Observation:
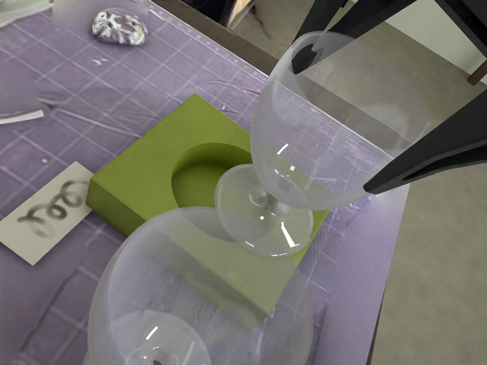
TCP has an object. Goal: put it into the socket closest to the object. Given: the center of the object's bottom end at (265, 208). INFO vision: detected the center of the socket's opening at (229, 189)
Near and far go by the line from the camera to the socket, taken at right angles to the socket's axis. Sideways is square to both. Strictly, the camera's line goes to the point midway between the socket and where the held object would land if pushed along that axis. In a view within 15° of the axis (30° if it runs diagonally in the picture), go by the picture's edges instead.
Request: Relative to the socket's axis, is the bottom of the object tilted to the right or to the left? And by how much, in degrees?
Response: 0 degrees
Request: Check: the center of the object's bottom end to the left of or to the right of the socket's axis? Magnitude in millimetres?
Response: Right, 25 mm
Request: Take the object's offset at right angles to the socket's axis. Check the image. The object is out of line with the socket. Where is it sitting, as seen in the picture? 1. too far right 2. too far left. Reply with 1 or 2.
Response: 1
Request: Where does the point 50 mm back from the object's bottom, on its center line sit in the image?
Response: (303, 160)
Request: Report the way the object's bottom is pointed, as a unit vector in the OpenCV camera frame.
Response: [-0.37, 0.56, 0.74]
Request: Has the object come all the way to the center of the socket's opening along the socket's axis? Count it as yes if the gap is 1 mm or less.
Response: Yes
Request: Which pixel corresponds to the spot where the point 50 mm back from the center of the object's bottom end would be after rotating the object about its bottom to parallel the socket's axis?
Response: (302, 160)
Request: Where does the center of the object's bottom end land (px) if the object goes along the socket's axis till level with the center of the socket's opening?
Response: (264, 208)
